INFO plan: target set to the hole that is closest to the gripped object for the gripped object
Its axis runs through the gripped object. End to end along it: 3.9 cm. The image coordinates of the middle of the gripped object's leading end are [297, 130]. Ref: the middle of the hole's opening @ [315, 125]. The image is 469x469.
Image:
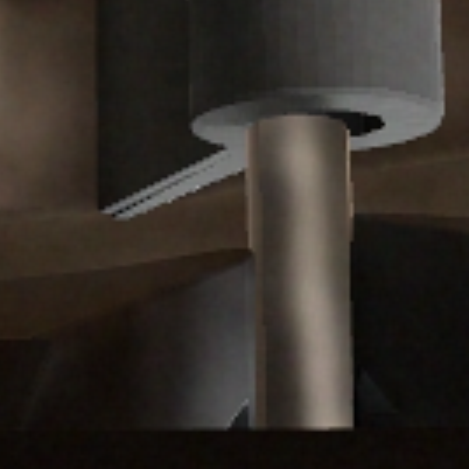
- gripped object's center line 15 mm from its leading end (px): [302, 321]
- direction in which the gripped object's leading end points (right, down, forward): [-0.02, -0.98, 0.22]
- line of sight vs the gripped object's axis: 72 deg
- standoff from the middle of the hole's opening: 2 mm
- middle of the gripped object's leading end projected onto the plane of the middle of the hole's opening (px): [296, 100]

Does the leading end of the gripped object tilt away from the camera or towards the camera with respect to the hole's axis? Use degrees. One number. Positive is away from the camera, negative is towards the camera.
5

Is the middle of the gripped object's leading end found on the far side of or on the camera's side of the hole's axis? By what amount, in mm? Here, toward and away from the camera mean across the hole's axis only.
9 mm to the camera's side

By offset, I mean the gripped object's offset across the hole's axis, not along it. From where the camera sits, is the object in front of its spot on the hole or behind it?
in front
